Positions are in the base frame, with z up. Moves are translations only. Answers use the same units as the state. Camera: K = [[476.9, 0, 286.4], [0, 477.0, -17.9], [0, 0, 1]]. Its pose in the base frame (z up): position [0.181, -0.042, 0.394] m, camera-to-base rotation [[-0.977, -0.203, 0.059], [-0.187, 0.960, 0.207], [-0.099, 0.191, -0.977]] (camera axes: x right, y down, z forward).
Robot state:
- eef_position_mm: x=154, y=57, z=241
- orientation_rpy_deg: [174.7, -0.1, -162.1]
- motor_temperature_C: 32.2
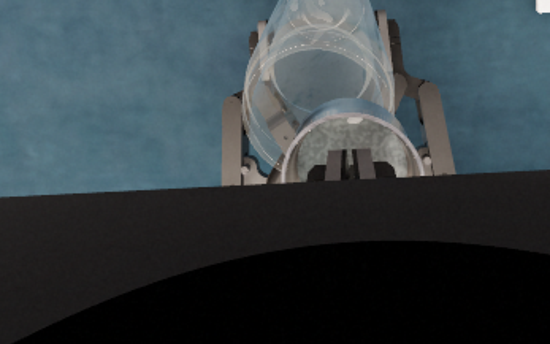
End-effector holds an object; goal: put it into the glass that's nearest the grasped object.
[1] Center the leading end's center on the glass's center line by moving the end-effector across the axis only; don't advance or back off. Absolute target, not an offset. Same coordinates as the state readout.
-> x=171, y=44, z=241
